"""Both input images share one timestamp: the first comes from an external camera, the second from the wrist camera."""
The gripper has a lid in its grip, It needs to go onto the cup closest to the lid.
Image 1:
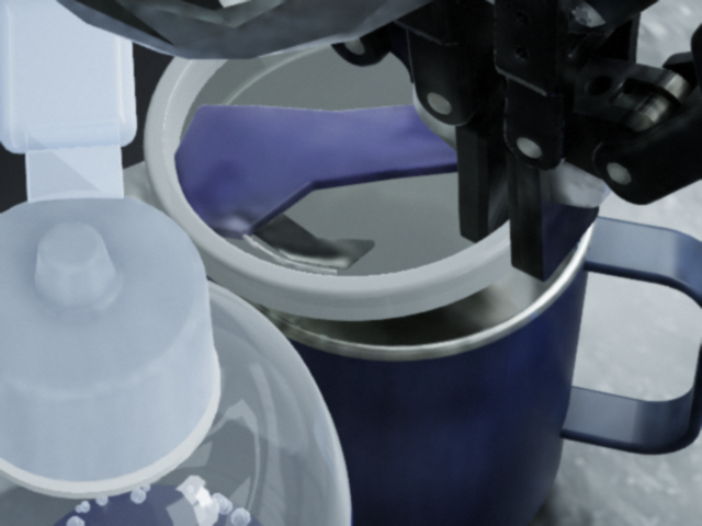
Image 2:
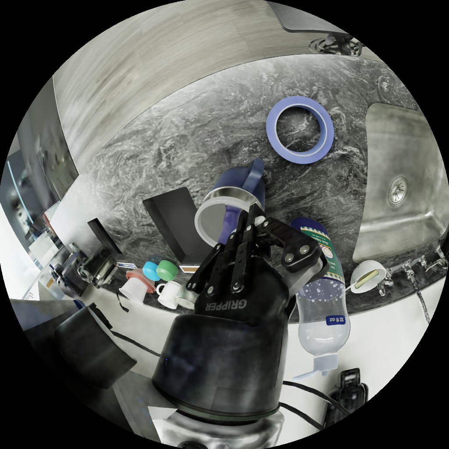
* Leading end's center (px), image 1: [363, 148]
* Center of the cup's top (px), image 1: [392, 184]
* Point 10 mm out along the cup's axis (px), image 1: [393, 154]
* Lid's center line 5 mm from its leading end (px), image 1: [362, 132]
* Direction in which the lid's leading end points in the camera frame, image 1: [0.07, 0.62, 0.78]
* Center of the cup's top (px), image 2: [231, 216]
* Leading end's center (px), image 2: [228, 226]
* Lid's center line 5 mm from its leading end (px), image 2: [228, 228]
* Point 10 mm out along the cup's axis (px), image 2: [229, 221]
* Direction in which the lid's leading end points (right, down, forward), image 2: [0.25, -0.65, 0.72]
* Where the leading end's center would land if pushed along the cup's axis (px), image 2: [230, 220]
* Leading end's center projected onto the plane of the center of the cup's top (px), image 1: [362, 186]
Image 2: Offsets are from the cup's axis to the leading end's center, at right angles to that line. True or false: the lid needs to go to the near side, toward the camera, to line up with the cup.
True
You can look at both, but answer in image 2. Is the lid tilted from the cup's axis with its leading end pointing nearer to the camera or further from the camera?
Nearer
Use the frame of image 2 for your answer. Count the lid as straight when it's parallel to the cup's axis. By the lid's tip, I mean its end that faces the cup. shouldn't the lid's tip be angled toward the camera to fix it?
no
